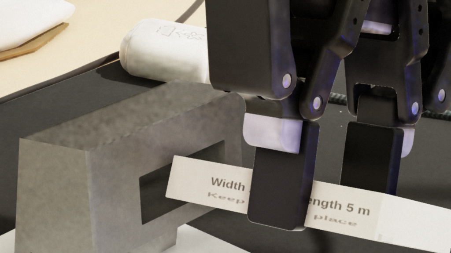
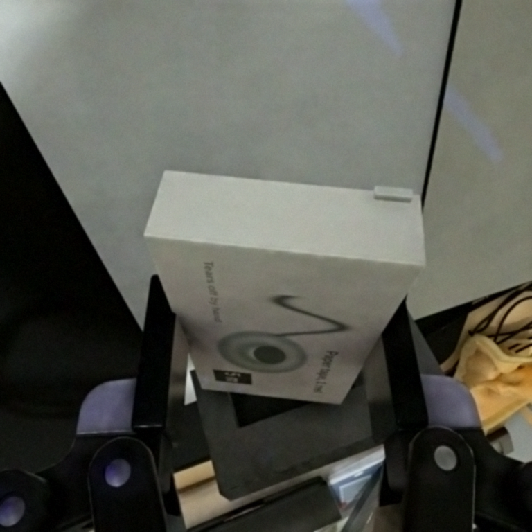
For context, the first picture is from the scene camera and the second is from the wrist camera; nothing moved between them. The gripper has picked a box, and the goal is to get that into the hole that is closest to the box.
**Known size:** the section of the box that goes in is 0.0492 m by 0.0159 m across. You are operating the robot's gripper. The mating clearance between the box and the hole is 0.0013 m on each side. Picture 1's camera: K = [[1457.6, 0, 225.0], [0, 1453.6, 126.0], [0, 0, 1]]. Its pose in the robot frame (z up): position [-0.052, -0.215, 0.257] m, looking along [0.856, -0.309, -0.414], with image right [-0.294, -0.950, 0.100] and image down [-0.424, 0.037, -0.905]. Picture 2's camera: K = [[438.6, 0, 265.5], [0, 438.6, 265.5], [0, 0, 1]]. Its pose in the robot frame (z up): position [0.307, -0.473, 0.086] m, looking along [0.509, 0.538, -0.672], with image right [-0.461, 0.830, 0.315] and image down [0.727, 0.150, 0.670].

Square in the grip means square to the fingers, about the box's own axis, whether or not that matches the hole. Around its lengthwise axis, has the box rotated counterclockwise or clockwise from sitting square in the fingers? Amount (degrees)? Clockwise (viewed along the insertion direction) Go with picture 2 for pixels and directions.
7 degrees clockwise
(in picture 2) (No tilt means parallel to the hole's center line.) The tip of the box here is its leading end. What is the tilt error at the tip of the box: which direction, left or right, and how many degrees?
Left, 4°
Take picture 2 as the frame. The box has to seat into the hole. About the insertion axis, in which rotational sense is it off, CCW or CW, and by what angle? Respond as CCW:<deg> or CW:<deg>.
CW:24
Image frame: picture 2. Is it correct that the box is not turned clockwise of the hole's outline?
No
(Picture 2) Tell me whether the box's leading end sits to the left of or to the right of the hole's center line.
Left
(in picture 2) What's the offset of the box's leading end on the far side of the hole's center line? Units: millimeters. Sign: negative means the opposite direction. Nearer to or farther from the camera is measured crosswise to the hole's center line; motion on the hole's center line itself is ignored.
0
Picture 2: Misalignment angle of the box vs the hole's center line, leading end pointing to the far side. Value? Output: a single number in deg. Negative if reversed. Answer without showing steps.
1
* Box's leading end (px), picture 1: [210, 184]
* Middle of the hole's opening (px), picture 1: [184, 180]
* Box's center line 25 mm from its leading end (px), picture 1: [262, 194]
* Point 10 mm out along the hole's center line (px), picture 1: [205, 185]
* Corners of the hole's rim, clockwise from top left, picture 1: [138, 177], [224, 139], [226, 184], [141, 225]
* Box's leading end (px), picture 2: [273, 375]
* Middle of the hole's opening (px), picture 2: [297, 380]
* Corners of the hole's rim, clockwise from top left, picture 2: [223, 380], [351, 337], [372, 381], [237, 429]
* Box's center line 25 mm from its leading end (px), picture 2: [275, 350]
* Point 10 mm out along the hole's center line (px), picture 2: [297, 371]
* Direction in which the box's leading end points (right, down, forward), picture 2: [-0.02, 0.52, 0.85]
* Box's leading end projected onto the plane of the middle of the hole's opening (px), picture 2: [273, 380]
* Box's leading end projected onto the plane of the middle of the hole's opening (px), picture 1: [198, 182]
